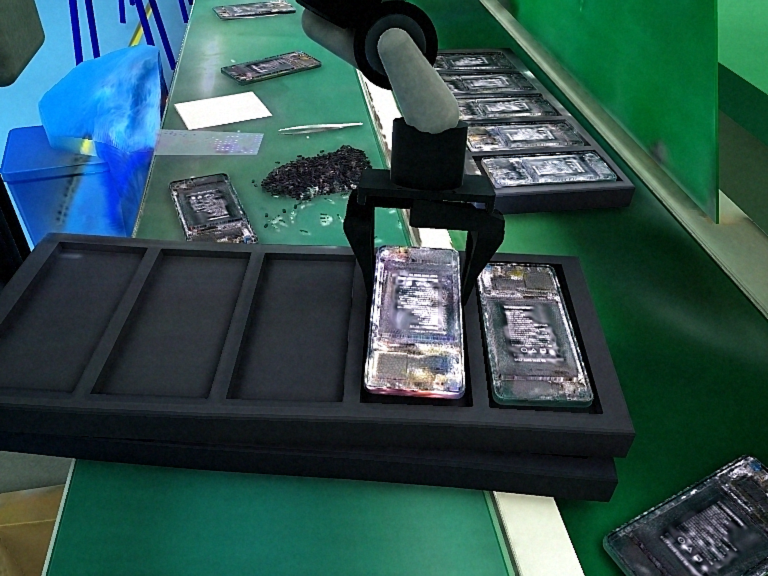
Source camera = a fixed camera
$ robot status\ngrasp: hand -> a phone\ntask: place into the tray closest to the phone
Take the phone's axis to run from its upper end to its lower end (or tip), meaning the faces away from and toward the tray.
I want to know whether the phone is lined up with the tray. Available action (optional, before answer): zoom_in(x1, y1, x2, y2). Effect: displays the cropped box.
zoom_in(220, 190, 530, 500)
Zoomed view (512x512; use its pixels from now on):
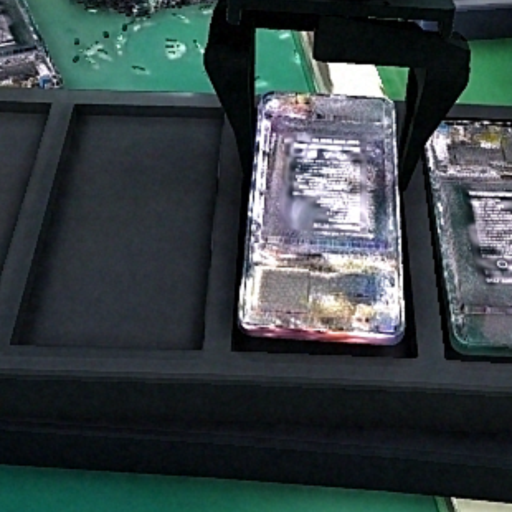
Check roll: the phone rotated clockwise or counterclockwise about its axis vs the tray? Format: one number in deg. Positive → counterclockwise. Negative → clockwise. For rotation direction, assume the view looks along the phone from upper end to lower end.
-1.4
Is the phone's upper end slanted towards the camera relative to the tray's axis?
Yes
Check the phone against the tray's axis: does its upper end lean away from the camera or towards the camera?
Towards
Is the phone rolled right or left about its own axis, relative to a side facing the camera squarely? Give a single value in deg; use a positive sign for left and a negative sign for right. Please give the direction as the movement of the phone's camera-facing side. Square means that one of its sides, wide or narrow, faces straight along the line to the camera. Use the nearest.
-2.8
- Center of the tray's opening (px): (322, 218)
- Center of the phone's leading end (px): (323, 208)
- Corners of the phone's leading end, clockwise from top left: (259, 98), (393, 107), (404, 347), (235, 336)
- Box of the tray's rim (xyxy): [228, 108, 419, 360]
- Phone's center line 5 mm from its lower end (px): (324, 201)
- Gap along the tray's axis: 7 mm
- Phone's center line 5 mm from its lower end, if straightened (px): (324, 201)
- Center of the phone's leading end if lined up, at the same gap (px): (323, 208)
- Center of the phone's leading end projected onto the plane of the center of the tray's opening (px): (322, 218)
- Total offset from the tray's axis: 0 mm
